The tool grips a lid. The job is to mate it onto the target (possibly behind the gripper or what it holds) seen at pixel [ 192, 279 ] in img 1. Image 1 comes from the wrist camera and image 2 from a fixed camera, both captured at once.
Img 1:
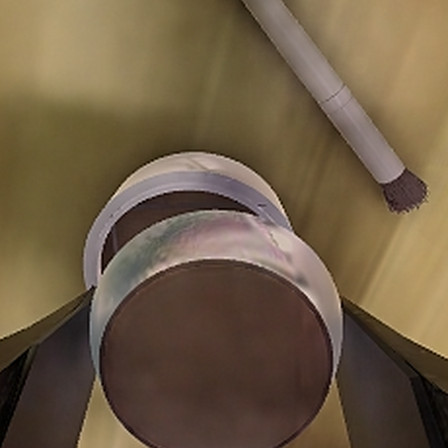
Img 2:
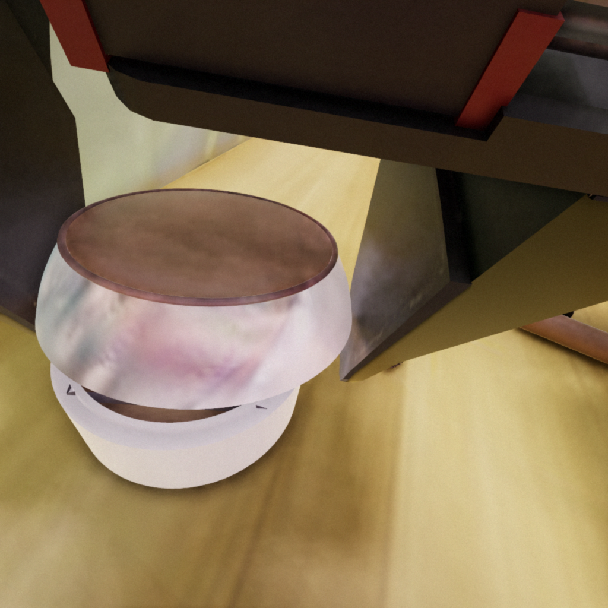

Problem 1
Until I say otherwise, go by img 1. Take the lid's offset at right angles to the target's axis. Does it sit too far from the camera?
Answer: Yes.
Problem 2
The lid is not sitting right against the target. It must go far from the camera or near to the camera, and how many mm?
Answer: Near to the camera, by 5 mm.
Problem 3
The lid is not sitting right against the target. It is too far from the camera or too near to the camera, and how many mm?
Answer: Too far from the camera, by 5 mm.
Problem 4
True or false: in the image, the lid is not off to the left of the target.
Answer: True
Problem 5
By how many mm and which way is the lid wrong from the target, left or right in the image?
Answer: 9 mm right
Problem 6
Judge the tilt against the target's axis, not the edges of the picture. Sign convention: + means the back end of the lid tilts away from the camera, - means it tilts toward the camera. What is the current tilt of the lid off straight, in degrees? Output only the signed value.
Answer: -7
